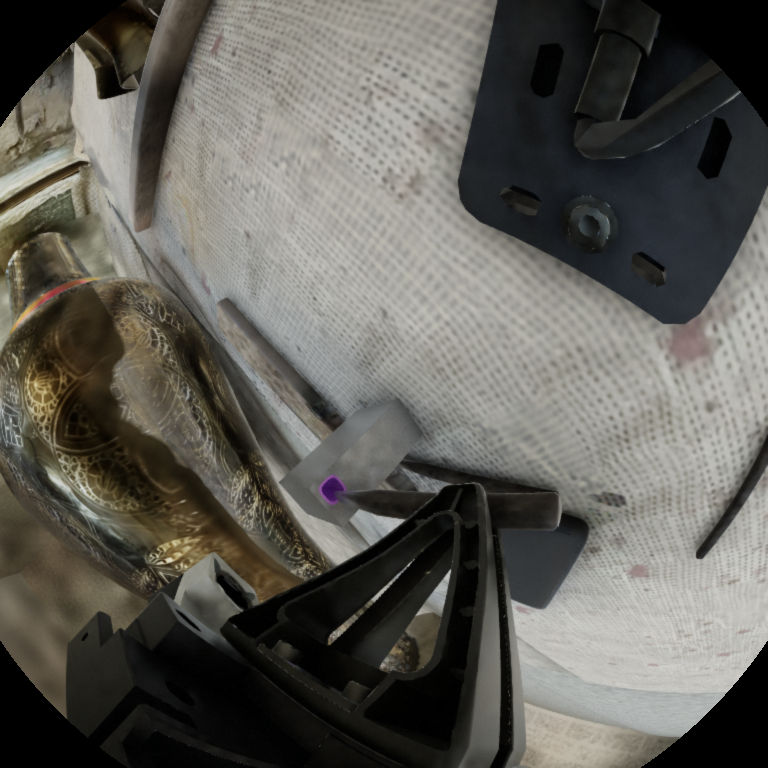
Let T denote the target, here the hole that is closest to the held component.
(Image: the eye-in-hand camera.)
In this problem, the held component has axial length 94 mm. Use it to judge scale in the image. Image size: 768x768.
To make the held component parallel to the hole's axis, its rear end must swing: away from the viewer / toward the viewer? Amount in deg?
toward, 9°
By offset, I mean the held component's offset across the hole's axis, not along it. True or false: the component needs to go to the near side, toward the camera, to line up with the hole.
True
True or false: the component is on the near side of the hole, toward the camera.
False
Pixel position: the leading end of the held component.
(338, 497)
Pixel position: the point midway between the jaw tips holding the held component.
(471, 500)
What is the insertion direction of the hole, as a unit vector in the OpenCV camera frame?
[-0.58, 0.21, 0.79]
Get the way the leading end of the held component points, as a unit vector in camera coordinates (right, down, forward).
[-0.70, 0.18, 0.69]
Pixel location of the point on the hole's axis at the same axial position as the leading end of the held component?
(335, 490)
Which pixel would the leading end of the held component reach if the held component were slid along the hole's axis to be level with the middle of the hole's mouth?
(335, 496)
